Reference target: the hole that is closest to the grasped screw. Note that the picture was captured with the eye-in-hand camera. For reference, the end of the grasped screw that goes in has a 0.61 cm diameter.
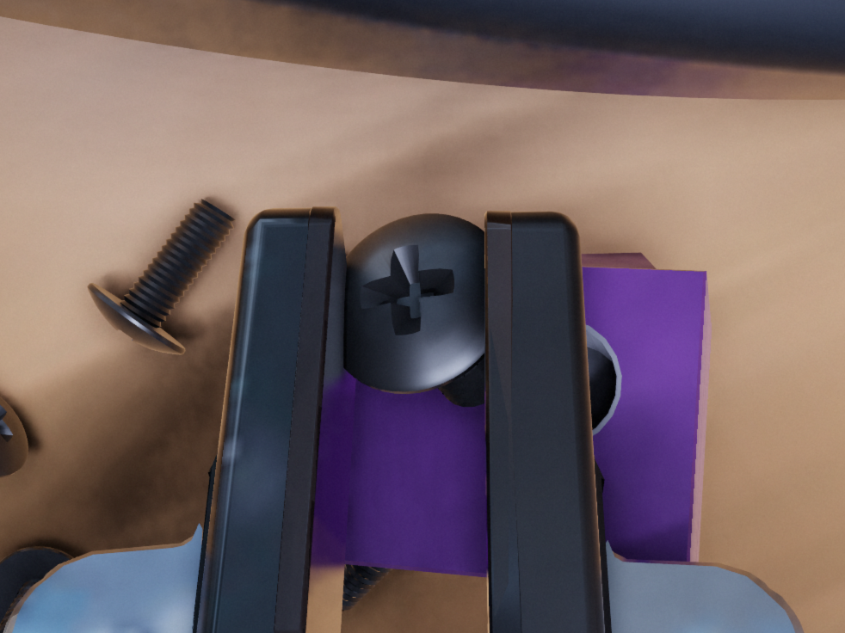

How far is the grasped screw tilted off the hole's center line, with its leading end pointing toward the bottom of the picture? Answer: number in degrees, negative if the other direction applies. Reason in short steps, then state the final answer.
Leading end at (476, 378)
10 mm back along its center line: (440, 332)
If it were straight, that would be at (452, 360)
The difference has a component of 28.6 px toward the top of the picture
At about 12.31 px/mm, that's 28.6 / 12.31 = 2.3 mm
Its back end leans asin(2.3 / 10) = 13° that way, so its leading end points toward the bottom of the picture
Answer: 13
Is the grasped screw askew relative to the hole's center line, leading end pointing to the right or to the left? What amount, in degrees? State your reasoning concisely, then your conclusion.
Leading end at (476, 378)
10 mm back along its center line: (440, 332)
If it were straight, that would be at (452, 360)
The difference has a component of 13.2 px to the left
At about 12.24 px/mm, that's 13.2 / 12.24 = 1.1 mm
Its back end leans asin(1.1 / 10) = 6° that way, so its leading end points to the right
Answer: right, 6°
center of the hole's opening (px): (555, 382)
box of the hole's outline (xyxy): [495, 322, 616, 442]
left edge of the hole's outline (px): (495, 384)
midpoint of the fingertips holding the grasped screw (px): (417, 285)
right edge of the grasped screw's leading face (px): (510, 376)
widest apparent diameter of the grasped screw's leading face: 71 px
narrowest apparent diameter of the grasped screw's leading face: 62 px
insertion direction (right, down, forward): [0.21, 0.18, 0.96]
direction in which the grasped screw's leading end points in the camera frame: [0.31, 0.40, 0.86]
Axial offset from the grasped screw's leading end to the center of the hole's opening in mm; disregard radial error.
Unclear from nearly end-on: roughly 0 to 8 mm. A side view would help.
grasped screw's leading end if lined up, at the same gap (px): (549, 375)
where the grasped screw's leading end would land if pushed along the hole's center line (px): (484, 385)
